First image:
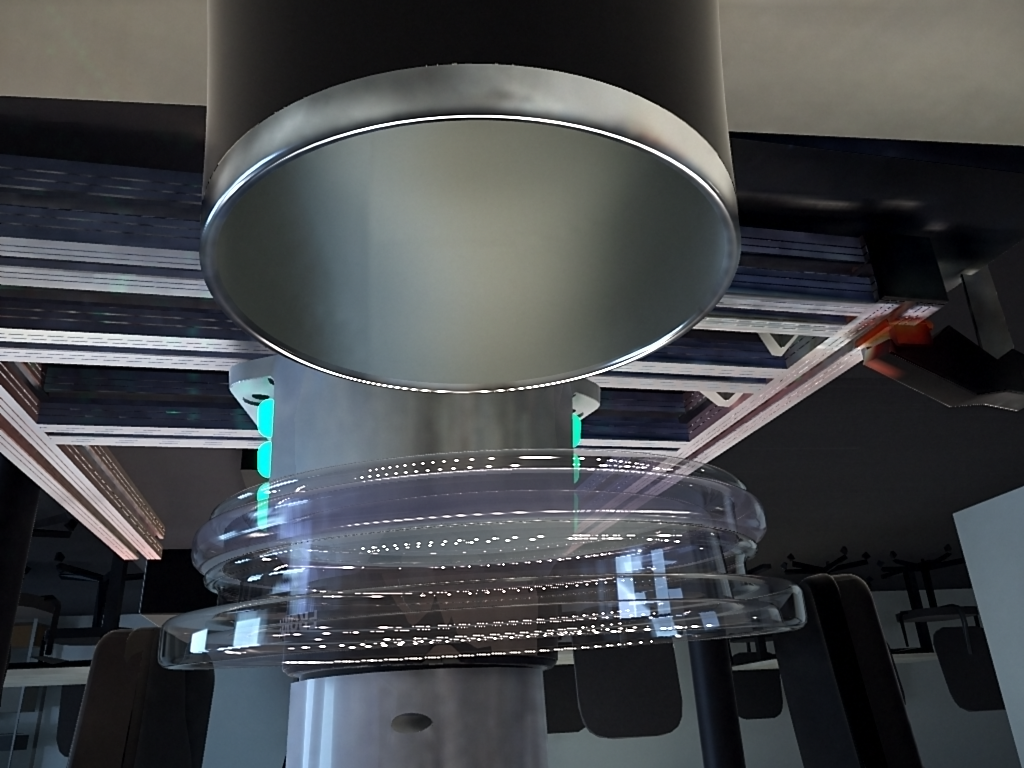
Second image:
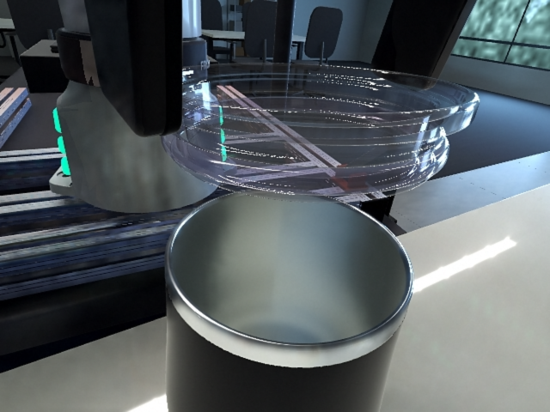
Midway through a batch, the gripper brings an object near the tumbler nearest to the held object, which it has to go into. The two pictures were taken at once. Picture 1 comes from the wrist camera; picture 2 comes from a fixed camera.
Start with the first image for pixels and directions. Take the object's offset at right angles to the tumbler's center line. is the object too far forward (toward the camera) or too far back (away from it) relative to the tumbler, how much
too far back, 1 mm
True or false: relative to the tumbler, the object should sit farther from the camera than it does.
False
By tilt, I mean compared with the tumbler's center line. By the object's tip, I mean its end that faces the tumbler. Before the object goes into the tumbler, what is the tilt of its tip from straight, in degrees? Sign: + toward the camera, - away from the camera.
+3°
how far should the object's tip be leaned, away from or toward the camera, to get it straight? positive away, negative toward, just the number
+3°
